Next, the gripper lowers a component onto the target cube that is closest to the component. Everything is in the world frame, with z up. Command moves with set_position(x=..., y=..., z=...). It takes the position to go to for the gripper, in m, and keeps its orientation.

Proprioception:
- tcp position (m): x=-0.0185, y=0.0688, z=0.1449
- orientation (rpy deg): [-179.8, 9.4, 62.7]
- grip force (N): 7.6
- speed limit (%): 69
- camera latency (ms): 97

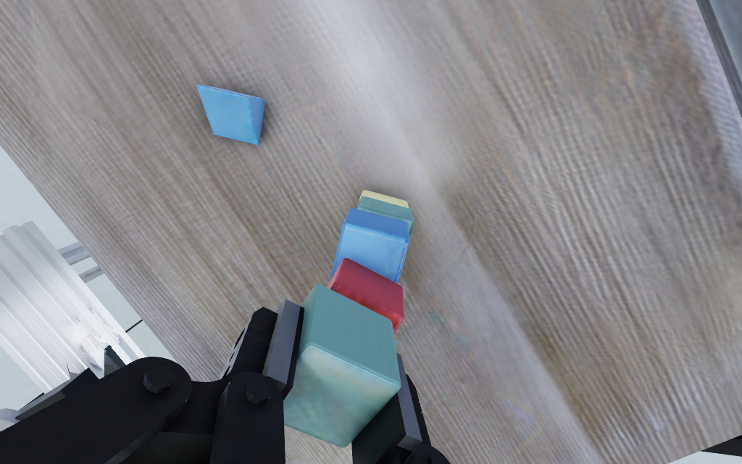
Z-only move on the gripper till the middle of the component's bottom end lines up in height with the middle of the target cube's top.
set_position(x=-0.0185, y=0.0688, z=0.1322)
